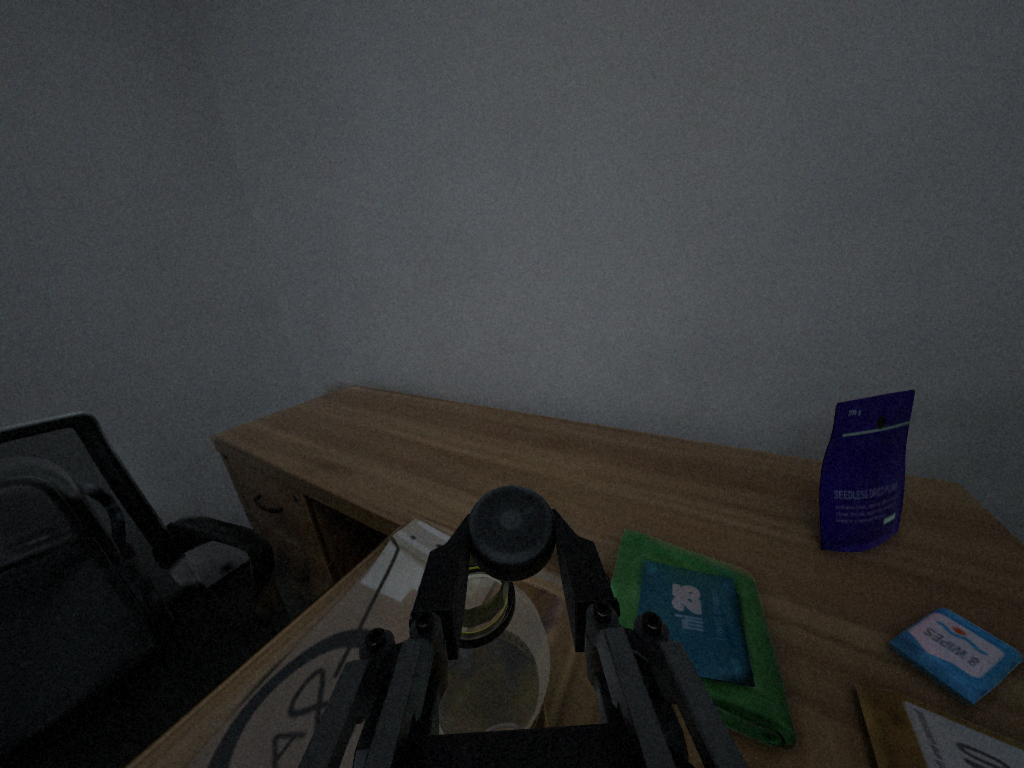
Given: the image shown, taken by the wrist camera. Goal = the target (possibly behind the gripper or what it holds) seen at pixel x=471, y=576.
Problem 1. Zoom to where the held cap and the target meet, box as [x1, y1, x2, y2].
[410, 450, 660, 700]
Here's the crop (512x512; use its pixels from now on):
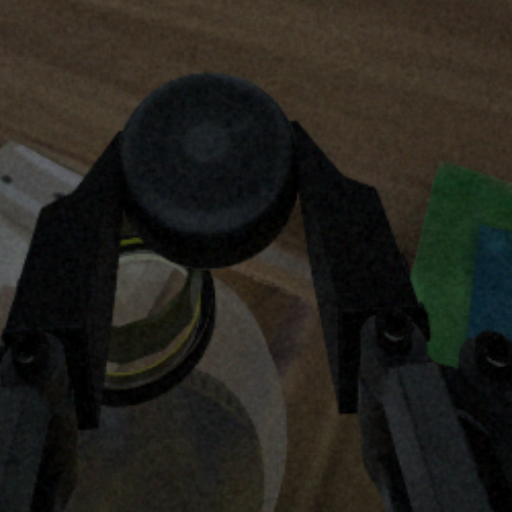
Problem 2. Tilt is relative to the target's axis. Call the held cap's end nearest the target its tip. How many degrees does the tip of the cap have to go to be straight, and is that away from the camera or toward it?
17°, toward the camera
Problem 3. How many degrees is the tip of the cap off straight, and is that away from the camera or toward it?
17°, away from the camera
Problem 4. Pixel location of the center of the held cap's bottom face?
(209, 174)
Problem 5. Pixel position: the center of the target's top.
(126, 259)
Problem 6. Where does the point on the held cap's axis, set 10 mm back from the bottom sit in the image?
(207, 150)
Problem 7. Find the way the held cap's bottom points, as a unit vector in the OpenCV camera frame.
[0.04, 0.80, 0.59]
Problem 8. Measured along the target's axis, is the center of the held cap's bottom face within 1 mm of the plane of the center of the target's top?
no
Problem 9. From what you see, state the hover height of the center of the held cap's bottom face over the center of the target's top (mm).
23.1
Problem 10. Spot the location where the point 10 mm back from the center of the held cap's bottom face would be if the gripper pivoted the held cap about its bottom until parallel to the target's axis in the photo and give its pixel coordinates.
(205, 139)
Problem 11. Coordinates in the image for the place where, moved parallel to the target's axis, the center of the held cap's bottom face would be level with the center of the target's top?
(216, 249)
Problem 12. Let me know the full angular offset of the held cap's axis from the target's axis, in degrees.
17
